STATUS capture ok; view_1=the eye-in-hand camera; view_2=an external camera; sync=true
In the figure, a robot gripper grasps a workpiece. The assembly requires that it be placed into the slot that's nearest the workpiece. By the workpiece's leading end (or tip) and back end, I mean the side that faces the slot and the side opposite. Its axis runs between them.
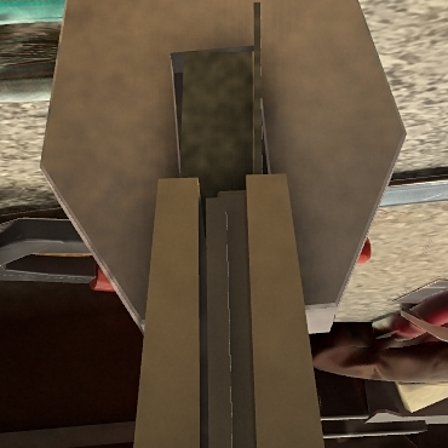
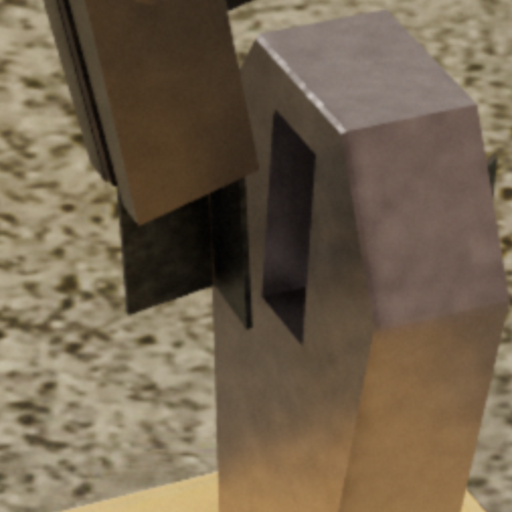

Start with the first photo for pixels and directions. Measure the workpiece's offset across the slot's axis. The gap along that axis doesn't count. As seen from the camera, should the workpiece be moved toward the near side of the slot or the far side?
far

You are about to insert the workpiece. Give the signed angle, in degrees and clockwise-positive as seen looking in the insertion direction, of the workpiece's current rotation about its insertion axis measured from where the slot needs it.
+6°

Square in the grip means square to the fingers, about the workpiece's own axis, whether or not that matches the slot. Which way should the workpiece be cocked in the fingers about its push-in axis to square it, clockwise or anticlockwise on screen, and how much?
anticlockwise, 2°

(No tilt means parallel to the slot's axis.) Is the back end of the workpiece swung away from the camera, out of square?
Yes
